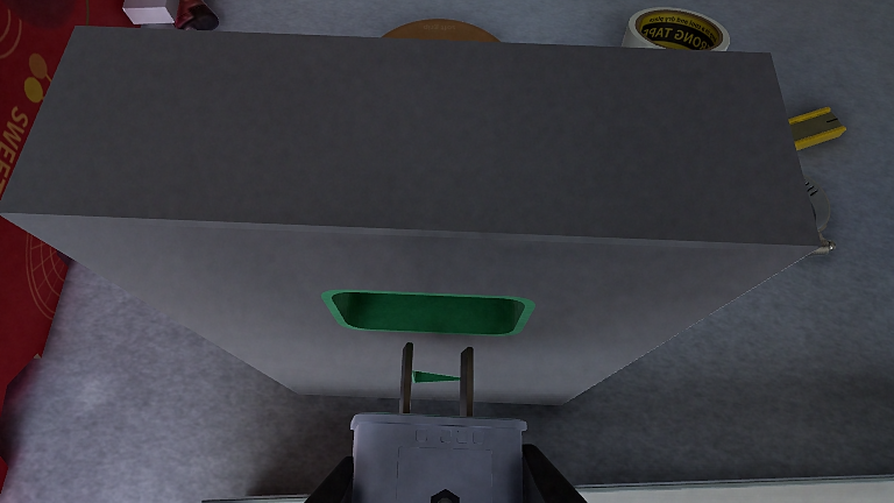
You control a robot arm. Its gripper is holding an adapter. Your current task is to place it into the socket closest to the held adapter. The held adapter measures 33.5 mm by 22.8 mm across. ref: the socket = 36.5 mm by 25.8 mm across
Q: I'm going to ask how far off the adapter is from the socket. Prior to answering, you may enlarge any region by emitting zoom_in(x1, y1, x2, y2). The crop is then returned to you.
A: zoom_in(230, 173, 560, 503)
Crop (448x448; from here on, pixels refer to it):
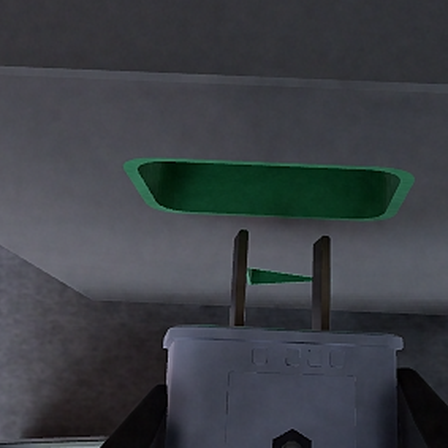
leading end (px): x=281, y=236
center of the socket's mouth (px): x=270, y=193
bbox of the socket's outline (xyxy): [130, 159, 405, 220]
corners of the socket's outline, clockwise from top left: x=130, y=159, x=405, y=171, x=381, y=220, x=161, y=210
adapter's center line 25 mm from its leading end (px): x=276, y=407
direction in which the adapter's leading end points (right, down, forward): [0.02, -0.92, 0.40]
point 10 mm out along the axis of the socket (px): x=266, y=260
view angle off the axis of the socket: 74 degrees
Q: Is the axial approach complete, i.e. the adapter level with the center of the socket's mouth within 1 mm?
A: no
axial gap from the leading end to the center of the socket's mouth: 4.2 mm
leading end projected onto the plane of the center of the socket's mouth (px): x=283, y=210
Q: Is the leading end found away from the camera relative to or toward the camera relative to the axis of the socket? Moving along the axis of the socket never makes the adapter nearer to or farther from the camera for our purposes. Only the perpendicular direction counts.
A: away
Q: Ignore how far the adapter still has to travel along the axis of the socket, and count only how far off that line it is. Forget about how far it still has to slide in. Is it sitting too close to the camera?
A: No
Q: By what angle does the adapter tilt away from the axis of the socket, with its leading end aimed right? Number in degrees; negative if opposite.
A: -1
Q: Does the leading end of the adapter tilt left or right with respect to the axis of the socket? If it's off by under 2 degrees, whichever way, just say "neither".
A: neither
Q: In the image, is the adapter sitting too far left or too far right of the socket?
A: Right
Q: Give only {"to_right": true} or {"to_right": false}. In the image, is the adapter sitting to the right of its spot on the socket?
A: {"to_right": true}
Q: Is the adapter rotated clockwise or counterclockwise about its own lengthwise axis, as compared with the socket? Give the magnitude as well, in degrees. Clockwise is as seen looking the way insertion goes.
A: clockwise, 11 degrees
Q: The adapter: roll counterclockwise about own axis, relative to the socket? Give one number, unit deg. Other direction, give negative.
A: -11
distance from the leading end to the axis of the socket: 9.8 mm
